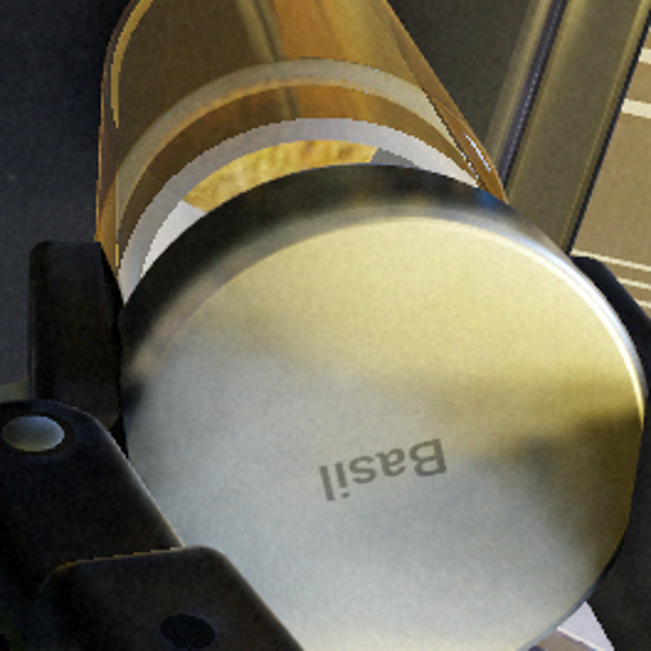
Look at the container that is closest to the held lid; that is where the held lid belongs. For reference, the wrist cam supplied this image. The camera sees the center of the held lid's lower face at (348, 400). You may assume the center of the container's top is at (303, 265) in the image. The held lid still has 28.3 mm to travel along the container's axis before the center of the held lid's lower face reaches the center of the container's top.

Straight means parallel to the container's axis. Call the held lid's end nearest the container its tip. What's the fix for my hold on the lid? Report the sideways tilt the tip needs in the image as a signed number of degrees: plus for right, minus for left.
5°
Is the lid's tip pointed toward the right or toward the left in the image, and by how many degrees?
Toward the left, 5°
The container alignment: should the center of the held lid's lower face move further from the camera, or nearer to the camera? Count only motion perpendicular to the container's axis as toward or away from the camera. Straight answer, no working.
Nearer
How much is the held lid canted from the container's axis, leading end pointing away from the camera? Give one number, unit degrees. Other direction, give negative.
0
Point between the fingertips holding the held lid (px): (305, 324)
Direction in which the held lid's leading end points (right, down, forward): [0.00, -0.29, 0.96]
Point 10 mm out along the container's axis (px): (314, 303)
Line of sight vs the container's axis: 22°
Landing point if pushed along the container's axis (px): (314, 279)
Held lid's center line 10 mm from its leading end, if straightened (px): (363, 454)
